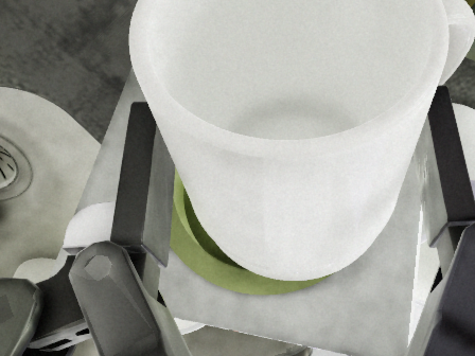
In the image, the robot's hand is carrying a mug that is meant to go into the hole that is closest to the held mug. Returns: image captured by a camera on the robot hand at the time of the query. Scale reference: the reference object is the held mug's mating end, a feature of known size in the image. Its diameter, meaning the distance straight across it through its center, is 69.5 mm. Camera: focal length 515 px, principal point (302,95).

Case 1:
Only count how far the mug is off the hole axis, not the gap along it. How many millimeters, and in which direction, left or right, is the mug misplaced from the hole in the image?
9 mm, right

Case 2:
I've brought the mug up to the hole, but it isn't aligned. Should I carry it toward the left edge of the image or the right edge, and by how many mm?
The left edge, 9 mm

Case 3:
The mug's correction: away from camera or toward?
Away from the camera.

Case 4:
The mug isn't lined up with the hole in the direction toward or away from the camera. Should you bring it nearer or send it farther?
Farther

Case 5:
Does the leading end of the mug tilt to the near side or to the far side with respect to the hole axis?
Near side

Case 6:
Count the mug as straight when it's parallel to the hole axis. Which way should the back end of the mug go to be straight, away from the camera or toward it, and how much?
Toward the camera, 8.5 degrees.

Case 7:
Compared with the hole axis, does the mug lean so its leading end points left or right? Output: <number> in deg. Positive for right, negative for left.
-2.3

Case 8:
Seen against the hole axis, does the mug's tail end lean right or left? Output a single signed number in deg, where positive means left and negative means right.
-2.3

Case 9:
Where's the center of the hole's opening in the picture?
(268,171)

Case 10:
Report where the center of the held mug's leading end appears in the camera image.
(294,186)

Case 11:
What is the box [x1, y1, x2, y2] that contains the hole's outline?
[172, 86, 364, 271]

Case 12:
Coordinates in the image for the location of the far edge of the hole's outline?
(254,87)

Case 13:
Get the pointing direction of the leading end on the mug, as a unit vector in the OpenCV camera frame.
[0.00, 0.58, 0.82]

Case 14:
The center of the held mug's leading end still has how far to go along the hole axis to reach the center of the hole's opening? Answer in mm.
5 mm

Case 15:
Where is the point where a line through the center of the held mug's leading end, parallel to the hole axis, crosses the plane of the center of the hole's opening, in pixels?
(295,190)
